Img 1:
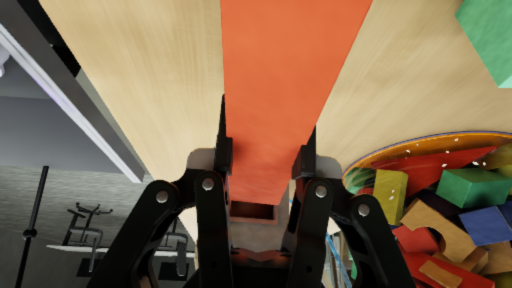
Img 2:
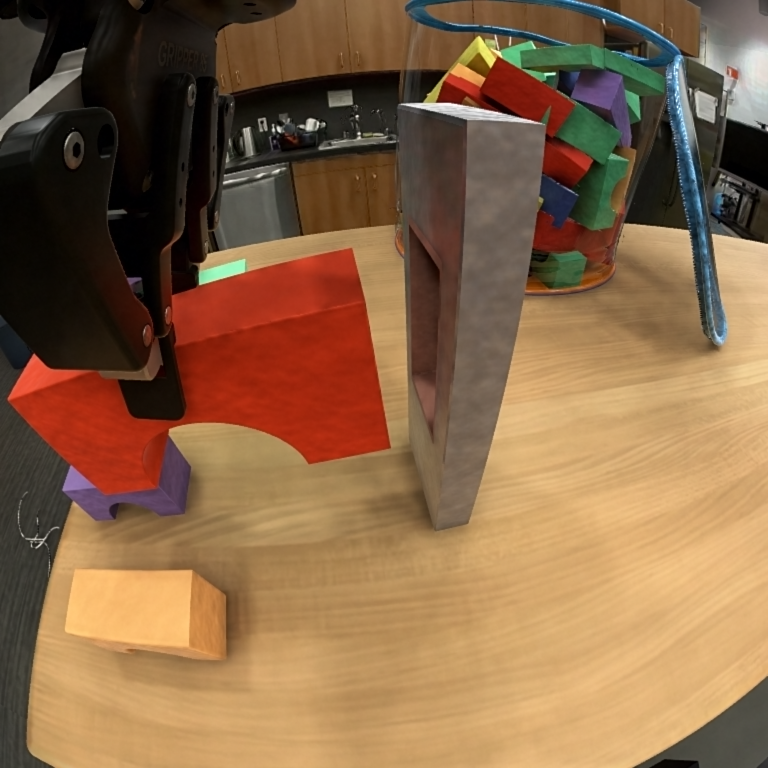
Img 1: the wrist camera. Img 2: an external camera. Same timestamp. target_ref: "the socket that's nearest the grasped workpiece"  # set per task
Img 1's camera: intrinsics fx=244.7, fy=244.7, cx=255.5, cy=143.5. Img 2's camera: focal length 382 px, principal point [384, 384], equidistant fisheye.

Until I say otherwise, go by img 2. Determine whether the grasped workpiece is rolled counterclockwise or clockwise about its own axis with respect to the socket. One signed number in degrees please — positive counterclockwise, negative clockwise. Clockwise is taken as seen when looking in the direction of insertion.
-1.3
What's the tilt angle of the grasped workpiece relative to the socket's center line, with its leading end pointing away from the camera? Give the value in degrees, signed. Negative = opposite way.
-2.4
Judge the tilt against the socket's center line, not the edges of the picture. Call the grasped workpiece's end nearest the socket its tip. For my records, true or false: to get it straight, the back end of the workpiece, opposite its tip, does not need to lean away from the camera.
True
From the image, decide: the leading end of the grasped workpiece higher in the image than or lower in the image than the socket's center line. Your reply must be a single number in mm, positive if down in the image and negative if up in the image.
4.2
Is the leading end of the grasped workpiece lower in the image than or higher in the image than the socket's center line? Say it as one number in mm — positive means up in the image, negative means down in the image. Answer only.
-4.2
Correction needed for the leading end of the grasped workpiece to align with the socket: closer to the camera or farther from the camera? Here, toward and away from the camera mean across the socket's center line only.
closer
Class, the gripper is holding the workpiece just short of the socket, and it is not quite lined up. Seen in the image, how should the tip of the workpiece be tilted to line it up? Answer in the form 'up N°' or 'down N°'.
down 2.2°
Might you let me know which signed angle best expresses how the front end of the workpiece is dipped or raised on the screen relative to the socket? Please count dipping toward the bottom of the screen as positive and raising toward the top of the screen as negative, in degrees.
-2.2°
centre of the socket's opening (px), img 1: [255, 174]
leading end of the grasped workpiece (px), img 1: [257, 158]
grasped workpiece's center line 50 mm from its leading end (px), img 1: [264, 121]
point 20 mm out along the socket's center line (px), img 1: [256, 165]
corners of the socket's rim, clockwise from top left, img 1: [238, 136], [277, 139], [275, 220], [228, 216]
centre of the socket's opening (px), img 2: [422, 336]
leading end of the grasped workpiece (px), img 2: [372, 355]
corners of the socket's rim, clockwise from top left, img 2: [408, 223], [439, 270], [432, 436], [412, 375]
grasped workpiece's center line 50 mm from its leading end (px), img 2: [247, 381]
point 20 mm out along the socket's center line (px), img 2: [369, 344]
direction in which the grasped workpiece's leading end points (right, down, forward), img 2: [0.98, -0.20, 0.04]
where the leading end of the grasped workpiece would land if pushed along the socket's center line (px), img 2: [422, 347]
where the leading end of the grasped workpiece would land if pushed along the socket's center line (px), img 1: [256, 168]
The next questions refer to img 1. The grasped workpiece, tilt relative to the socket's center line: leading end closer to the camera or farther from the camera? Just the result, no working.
closer
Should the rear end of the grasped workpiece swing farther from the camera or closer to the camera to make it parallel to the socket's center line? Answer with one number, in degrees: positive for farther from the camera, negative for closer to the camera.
-3.3
